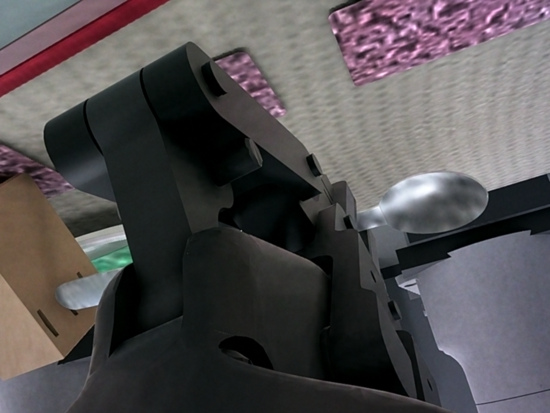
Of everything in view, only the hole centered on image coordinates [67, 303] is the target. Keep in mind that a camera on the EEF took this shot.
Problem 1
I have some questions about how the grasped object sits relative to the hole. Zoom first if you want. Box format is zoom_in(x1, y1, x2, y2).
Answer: zoom_in(0, 230, 170, 400)
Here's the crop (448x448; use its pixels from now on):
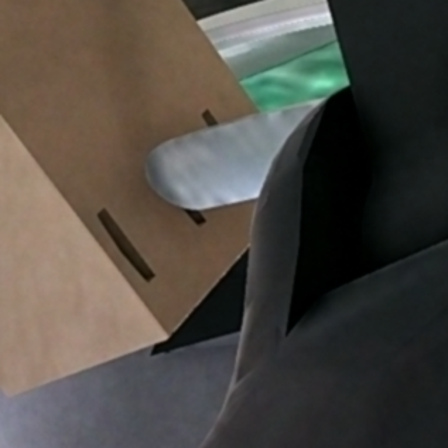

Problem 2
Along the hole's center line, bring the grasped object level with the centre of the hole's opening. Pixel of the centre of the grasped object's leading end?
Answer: [129, 194]

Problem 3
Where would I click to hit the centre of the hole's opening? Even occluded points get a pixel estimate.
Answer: [178, 192]

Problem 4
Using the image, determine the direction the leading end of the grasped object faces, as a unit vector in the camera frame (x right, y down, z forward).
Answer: [-0.79, 0.24, 0.56]

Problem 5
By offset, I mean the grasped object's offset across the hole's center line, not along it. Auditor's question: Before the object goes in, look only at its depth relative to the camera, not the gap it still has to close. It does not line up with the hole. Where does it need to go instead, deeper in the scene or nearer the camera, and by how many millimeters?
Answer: Deeper in the scene, 9.5 mm

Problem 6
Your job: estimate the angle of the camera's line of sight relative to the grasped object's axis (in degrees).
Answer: 35°

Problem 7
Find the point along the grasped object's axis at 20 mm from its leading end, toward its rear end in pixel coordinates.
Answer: [229, 164]

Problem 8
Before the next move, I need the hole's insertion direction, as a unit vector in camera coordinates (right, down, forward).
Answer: [-0.83, 0.36, 0.43]

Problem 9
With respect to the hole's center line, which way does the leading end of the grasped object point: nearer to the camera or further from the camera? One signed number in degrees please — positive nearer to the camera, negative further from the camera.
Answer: -9

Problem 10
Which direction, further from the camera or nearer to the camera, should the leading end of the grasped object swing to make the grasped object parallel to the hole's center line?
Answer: nearer

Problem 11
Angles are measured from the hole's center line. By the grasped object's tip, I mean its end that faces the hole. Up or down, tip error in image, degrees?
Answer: Up 5°

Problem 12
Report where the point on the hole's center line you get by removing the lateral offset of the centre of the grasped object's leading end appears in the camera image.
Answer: [201, 183]
